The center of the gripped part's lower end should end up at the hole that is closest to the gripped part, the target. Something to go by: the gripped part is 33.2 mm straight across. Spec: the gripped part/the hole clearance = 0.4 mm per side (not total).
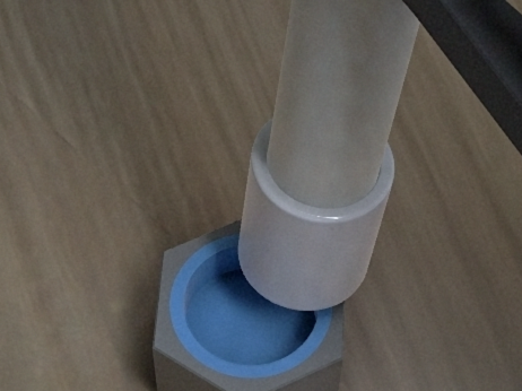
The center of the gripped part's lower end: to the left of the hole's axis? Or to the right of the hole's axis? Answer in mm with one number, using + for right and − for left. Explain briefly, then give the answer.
Leading end at (302, 256), hole at (251, 303)
Gap along the axis ≈ 3.5 mm
Pushed straight in, it lands at (302, 262)
Its miss has a component of 49.0 px right
Scale that way ≈ 3.94 px/mm
Offset = 49.0 / 3.94 = 12.4 mm
=> 12.4

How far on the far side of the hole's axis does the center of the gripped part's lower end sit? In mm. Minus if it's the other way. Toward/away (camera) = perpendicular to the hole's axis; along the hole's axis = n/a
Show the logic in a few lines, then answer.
Leading end at (302, 256), hole at (251, 303)
Gap along the axis ≈ 3.5 mm
Pushed straight in, it lands at (302, 262)
Its miss has a component of 43.2 px to the far side
Scale that way ≈ 3.48 px/mm
Offset = 43.2 / 3.48 = 12.4 mm
=> 12.4

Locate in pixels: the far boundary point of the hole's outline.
(254, 244)

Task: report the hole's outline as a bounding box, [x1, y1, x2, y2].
[183, 244, 318, 365]

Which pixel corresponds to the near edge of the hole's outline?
(247, 365)

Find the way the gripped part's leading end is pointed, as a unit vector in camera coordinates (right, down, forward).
[-0.11, 0.51, 0.85]

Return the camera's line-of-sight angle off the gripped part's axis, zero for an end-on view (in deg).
32 degrees

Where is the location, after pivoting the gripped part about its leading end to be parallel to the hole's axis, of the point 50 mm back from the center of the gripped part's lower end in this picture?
(311, 147)

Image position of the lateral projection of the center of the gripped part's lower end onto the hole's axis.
(251, 297)
